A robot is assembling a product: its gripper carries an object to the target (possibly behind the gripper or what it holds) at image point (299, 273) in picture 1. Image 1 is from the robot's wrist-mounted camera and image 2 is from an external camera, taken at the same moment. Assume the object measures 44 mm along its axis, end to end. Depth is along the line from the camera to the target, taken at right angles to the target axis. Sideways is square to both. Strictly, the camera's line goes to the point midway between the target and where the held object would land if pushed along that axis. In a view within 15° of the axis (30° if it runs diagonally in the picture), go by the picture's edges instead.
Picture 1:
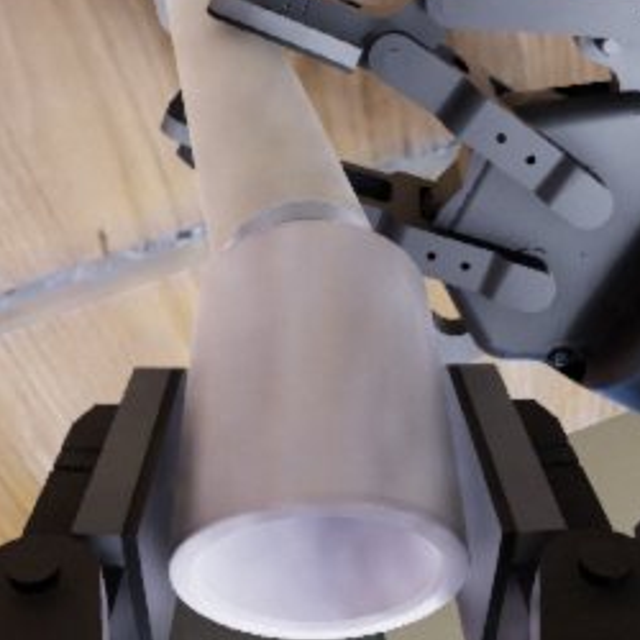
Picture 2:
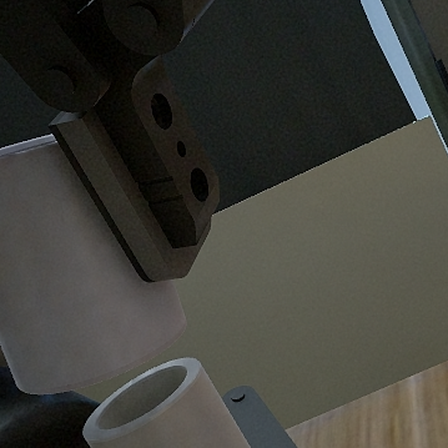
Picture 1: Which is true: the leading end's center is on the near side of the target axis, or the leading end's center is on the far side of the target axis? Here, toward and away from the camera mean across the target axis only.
near side
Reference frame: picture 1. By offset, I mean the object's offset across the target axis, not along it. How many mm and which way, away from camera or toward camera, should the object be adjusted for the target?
2.9 mm away from the camera.
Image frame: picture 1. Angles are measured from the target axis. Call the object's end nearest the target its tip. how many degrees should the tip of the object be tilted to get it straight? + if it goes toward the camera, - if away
-2°
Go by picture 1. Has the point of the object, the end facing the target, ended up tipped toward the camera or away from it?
Toward the camera
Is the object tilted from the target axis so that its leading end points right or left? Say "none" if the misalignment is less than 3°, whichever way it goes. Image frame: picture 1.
right
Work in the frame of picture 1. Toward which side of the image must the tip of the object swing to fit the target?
Left
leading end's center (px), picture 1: (312, 309)
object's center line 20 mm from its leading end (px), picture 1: (315, 417)
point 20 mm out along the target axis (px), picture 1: (325, 356)
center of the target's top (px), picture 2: (142, 395)
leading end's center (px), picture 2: (105, 351)
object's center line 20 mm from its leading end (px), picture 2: (71, 260)
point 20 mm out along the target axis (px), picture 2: (93, 316)
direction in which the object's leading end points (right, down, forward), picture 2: [0.24, 0.94, 0.24]
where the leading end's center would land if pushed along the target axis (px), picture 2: (137, 403)
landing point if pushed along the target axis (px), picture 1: (296, 258)
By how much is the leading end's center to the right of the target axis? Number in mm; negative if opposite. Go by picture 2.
-1.6
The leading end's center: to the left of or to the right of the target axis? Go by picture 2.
left
